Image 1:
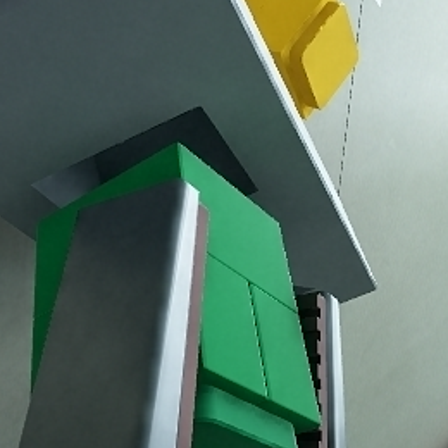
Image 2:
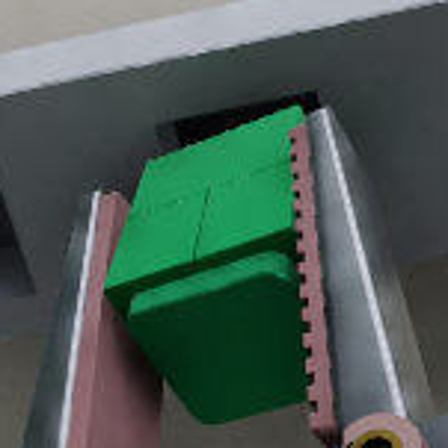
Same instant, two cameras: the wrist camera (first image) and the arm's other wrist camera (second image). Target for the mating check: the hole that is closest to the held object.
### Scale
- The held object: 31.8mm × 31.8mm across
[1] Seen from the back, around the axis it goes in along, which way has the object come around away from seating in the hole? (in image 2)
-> Counterclockwise
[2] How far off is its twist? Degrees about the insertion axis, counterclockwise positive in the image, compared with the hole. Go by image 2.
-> +13
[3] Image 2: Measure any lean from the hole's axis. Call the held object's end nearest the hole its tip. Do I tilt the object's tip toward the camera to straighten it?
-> No.
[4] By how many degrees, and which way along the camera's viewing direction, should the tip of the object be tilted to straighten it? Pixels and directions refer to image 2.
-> 7° away from the camera
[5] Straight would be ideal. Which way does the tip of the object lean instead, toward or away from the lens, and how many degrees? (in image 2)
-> Toward the lens, 7°
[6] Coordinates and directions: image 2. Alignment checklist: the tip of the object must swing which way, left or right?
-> left
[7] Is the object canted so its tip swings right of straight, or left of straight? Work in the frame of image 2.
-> Right
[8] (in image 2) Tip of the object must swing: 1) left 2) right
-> 1
